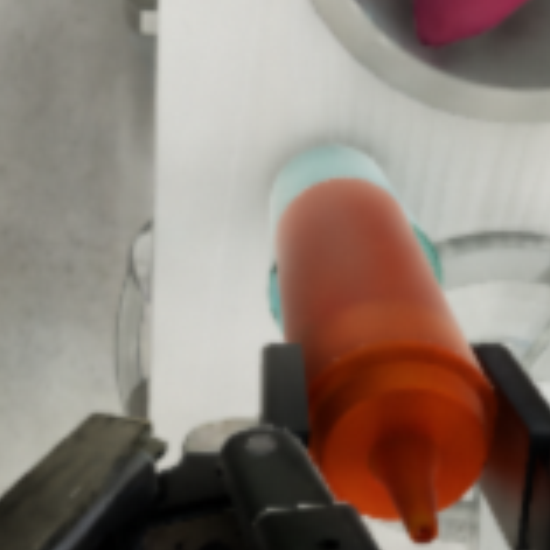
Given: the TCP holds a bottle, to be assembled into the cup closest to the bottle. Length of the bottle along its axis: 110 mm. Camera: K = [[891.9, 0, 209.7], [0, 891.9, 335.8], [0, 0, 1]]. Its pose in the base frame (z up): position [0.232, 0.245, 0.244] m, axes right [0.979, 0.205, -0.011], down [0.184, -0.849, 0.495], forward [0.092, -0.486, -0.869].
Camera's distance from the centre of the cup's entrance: 24.4 cm
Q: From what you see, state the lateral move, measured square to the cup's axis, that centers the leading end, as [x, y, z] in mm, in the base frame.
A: [9.9, -16.9, 0.0]
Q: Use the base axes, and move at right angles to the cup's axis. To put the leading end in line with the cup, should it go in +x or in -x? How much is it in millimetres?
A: +x, 9.9 mm
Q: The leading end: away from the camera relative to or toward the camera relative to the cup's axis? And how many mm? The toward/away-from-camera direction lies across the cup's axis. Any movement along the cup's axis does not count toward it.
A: Toward, 19.6 mm
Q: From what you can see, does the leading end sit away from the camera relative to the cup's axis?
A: No
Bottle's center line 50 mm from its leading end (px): [368, 336]
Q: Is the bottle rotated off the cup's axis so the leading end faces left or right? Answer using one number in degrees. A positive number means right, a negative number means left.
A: 0.1
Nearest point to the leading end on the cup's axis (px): [359, 305]
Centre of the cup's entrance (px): [355, 290]
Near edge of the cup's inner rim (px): [333, 216]
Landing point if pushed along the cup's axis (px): [337, 226]
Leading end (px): [340, 239]
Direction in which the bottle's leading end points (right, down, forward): [0.02, -0.49, 0.87]
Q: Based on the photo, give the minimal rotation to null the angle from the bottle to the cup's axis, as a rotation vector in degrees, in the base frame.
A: [0, 0, 0]
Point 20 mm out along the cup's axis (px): [365, 326]
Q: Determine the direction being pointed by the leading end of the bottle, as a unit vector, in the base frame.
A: [0.01, -0.01, -1.00]
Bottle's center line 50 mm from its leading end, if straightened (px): [369, 338]
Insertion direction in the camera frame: [0.01, -0.49, 0.87]
